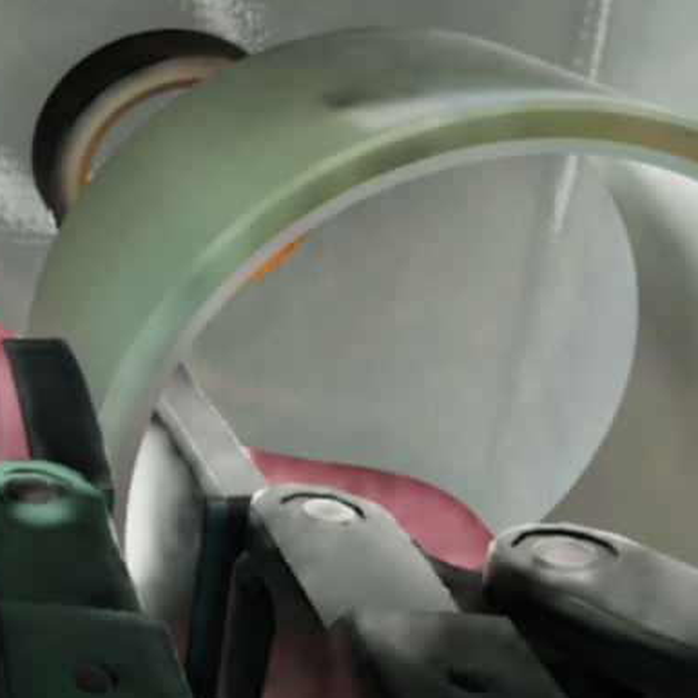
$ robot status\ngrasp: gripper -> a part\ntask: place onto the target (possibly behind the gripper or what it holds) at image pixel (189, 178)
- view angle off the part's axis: 28.5°
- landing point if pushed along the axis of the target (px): [217, 214]
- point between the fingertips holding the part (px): [80, 427]
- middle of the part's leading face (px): [344, 356]
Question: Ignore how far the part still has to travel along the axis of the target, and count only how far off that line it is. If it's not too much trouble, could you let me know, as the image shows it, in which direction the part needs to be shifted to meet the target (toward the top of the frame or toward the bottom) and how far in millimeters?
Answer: Toward the top of the frame, 6 mm
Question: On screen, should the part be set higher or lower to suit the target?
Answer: higher
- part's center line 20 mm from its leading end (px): [400, 418]
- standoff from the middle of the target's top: 66 mm
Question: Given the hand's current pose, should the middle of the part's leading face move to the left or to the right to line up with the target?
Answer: left
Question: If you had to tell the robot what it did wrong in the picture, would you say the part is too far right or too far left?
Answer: I'd say it's too far right.
